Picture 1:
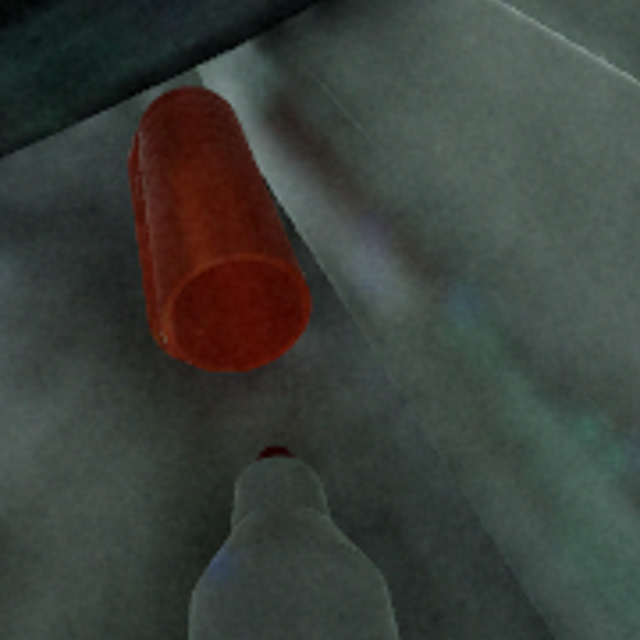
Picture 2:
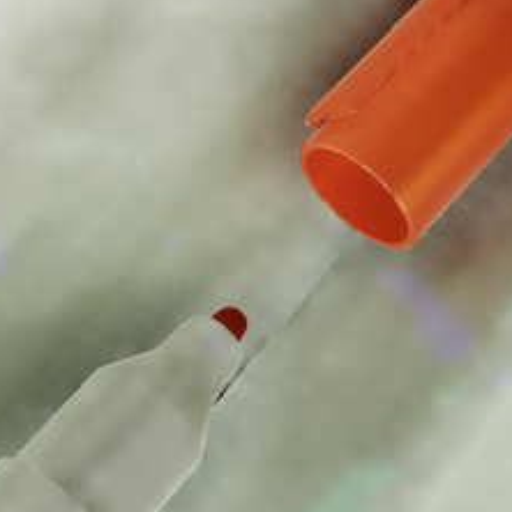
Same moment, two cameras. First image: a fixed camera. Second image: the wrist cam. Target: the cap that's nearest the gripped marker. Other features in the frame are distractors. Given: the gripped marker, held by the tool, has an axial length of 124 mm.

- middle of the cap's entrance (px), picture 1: [237, 316]
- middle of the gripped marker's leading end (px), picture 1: [274, 454]
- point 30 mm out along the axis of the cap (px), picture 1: [303, 562]
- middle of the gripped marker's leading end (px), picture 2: [239, 313]
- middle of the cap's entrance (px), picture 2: [355, 196]
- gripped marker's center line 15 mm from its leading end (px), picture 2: [152, 410]
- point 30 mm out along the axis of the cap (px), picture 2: [170, 389]
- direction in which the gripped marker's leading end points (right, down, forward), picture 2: [0.66, -0.61, 0.44]
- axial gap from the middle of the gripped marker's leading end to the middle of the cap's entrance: 19 mm
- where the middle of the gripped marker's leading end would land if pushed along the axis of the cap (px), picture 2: [353, 195]
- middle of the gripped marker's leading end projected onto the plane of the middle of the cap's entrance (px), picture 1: [238, 319]
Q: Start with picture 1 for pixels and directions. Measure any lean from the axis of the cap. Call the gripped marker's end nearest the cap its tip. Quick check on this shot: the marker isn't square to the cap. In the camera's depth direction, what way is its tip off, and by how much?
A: Away from the camera, 9.1°
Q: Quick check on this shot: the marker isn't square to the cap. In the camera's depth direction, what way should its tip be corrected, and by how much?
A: Toward the camera, 9.1°
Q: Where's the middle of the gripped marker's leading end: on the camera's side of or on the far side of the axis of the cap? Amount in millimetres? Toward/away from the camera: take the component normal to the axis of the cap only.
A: 0 mm
